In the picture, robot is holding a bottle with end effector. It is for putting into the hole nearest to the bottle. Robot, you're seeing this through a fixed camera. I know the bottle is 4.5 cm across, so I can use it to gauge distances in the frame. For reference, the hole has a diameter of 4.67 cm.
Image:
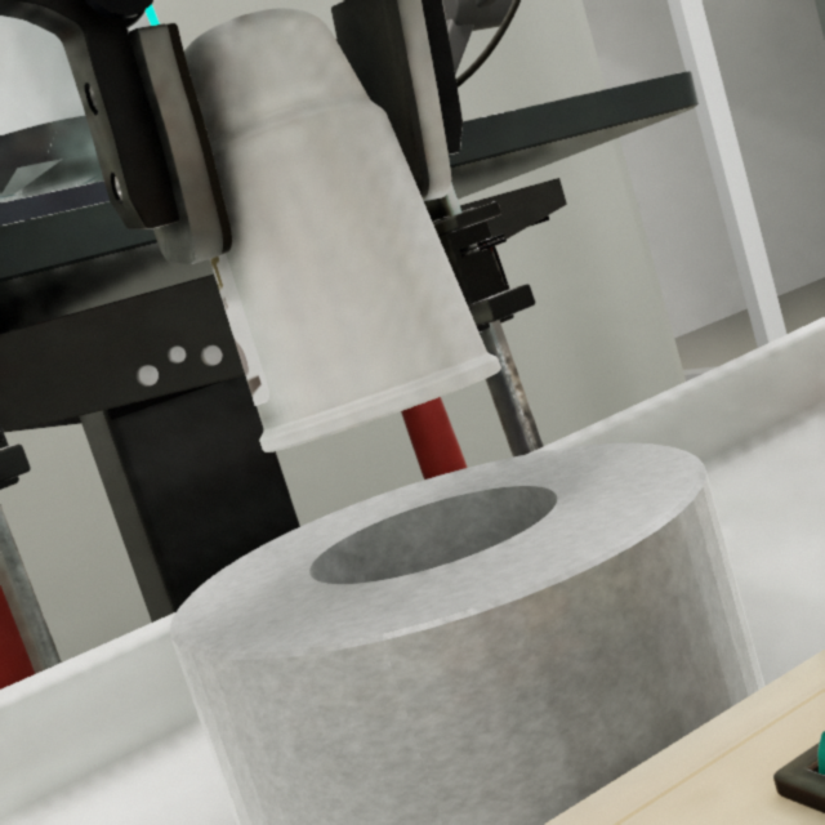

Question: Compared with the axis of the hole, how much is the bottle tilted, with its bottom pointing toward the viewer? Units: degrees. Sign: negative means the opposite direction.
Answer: 4
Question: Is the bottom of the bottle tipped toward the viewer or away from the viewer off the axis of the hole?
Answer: Toward
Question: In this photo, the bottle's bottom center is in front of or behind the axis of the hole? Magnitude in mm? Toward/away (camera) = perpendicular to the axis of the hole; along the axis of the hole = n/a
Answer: 1.2 mm behind
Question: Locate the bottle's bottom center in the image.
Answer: (383, 411)
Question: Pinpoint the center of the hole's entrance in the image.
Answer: (432, 531)
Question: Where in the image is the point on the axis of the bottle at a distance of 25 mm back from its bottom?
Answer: (337, 279)
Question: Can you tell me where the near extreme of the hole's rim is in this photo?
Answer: (443, 564)
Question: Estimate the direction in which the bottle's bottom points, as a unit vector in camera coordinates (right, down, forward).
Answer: [0.33, 0.94, 0.05]
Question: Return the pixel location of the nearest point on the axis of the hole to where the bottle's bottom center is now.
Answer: (394, 408)
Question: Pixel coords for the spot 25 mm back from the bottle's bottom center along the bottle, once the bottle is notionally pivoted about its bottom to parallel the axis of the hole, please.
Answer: (341, 277)
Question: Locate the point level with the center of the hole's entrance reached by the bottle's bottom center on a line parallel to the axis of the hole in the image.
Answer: (421, 533)
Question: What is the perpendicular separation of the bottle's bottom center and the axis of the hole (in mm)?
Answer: 2.4
